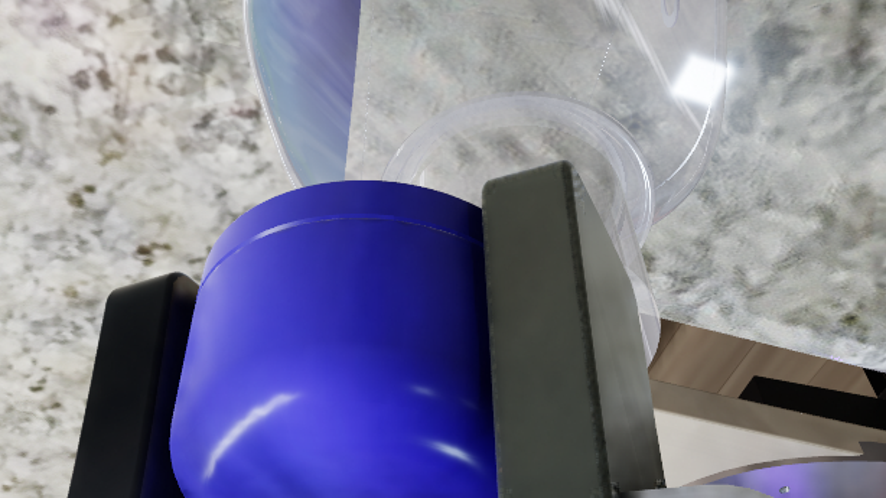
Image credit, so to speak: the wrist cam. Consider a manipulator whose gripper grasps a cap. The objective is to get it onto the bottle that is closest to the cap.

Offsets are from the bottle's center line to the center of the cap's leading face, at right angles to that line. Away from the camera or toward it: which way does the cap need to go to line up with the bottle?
away
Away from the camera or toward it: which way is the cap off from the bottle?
toward
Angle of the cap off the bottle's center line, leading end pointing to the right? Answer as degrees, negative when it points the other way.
3
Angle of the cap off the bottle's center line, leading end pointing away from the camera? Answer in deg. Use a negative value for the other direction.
-8
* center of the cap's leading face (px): [376, 303]
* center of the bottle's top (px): [532, 342]
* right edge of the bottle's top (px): [661, 336]
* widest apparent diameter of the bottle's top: 256 px
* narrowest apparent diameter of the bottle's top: 181 px
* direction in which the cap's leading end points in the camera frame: [0.03, -0.73, 0.69]
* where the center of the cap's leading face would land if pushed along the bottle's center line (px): [378, 266]
